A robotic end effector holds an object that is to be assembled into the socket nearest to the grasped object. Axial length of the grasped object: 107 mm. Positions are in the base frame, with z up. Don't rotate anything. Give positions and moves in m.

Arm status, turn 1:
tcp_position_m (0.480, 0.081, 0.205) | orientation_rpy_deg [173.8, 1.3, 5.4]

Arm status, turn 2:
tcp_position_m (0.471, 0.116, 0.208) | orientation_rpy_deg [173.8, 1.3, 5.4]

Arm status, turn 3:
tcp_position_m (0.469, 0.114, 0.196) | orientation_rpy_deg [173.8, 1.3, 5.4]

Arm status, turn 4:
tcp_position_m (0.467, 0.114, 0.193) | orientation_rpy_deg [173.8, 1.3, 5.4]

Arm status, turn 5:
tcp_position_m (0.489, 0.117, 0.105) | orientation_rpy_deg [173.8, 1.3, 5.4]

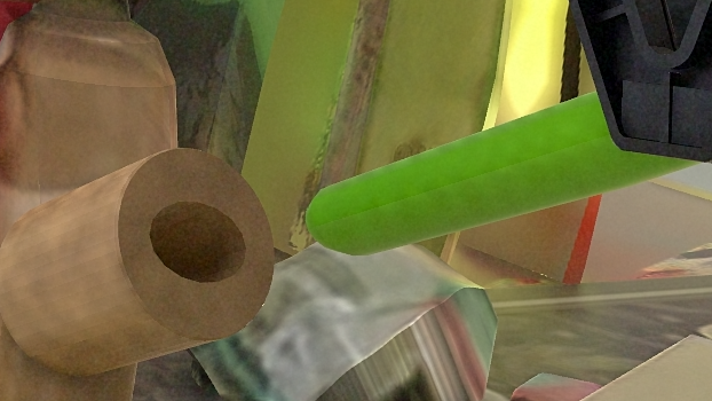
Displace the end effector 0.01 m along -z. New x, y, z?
(0.489, 0.117, 0.095)

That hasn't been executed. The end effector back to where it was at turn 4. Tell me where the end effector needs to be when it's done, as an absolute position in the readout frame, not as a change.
(0.467, 0.114, 0.193)
